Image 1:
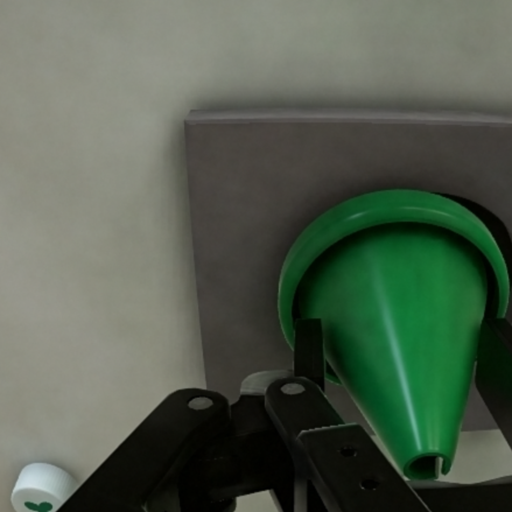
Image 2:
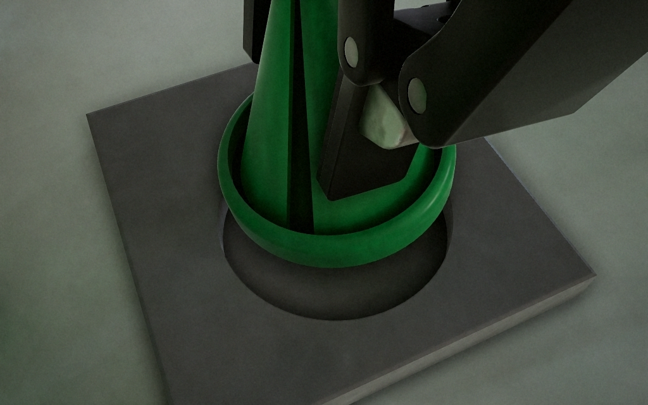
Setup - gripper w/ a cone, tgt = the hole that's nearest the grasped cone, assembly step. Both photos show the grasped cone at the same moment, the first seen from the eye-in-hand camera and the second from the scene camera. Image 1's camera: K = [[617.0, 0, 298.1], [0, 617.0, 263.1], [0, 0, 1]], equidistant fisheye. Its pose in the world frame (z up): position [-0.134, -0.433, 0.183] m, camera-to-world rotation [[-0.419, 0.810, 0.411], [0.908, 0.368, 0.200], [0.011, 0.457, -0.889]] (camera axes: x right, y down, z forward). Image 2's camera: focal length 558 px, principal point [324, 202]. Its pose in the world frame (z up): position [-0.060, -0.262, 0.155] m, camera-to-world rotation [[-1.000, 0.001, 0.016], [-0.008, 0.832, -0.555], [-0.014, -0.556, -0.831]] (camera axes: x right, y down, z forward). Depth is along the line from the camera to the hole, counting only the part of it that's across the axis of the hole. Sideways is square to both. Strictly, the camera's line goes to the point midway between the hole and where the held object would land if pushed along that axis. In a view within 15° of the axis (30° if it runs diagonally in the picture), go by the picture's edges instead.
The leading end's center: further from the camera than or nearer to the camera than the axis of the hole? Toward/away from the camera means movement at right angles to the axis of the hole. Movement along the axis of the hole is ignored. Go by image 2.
Further

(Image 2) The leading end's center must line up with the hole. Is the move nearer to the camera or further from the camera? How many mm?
12 mm nearer

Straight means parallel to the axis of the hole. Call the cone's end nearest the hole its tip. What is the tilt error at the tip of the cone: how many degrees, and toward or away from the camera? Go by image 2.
2° away from the camera

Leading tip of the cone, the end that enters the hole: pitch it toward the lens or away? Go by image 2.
Toward the lens

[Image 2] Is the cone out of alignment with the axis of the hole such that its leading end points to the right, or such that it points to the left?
Right

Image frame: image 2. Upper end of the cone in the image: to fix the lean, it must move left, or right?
right
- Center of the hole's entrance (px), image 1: [420, 295]
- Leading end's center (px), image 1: [392, 291]
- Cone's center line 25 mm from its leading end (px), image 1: [403, 343]
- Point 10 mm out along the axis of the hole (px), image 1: [426, 311]
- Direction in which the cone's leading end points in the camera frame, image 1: [0.00, -0.55, 0.84]
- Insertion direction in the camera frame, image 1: [-0.01, -0.46, 0.89]
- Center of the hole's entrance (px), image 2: [334, 209]
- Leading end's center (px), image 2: [336, 164]
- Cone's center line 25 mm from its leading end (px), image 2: [328, 109]
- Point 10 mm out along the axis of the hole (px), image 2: [334, 190]
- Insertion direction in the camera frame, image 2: [0.01, 0.56, 0.83]
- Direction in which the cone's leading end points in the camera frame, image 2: [0.11, 0.53, 0.84]
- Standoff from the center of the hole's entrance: 7 mm
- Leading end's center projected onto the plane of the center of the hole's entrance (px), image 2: [336, 177]
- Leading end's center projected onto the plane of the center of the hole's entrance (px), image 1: [389, 280]

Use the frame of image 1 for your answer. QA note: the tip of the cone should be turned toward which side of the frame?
Left

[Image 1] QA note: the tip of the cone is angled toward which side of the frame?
Right

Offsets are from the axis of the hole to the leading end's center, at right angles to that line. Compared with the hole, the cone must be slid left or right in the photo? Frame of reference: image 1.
Right
